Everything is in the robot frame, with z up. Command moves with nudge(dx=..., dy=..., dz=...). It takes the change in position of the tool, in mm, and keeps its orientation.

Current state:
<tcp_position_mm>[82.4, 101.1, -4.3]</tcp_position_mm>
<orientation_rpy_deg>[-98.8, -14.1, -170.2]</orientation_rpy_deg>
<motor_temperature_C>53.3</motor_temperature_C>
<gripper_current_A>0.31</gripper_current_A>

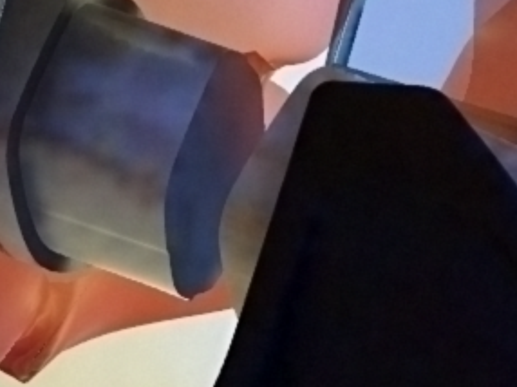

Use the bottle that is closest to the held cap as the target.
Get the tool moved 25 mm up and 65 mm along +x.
nudge(dx=65.0, dy=0.0, dz=25.0)
